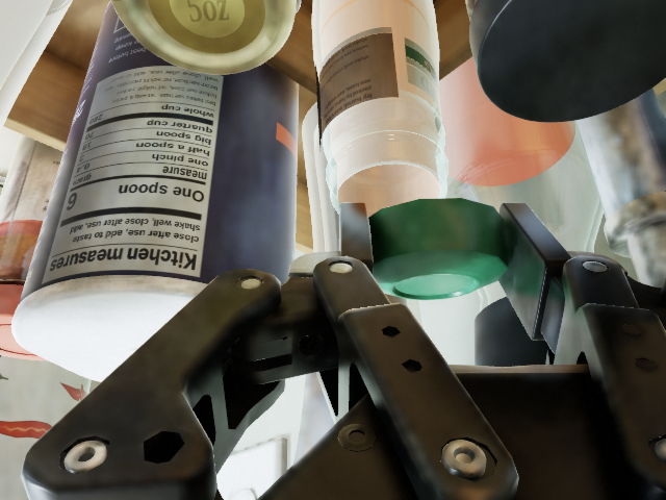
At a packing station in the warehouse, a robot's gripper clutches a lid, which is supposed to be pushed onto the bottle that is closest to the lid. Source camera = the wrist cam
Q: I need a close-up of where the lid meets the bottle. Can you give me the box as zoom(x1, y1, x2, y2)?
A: zoom(270, 70, 590, 390)
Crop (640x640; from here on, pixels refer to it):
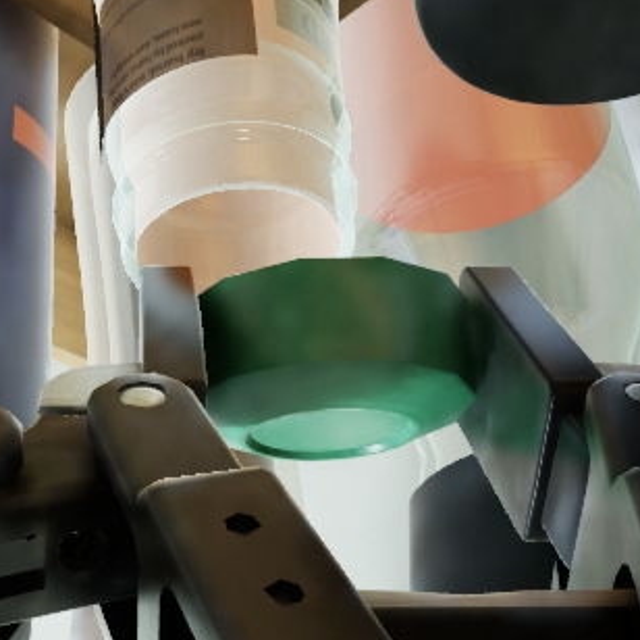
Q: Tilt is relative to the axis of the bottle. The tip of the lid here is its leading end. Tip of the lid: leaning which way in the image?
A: Right
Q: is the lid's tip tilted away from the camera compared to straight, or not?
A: no
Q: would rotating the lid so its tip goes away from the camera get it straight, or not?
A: yes
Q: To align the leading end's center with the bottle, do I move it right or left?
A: Left
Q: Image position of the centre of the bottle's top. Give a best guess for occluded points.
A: [238, 256]
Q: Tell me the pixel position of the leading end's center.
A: [319, 318]
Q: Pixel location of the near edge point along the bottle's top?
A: [226, 181]
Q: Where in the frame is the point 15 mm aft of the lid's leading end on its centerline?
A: [327, 418]
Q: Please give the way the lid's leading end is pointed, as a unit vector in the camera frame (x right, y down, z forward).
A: [-0.02, -0.93, 0.36]
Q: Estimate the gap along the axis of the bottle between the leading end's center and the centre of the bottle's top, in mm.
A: 12 mm
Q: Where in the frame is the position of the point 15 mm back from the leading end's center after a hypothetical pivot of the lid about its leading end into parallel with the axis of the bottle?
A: [330, 411]
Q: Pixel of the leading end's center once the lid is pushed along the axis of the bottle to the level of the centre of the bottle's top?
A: [310, 247]
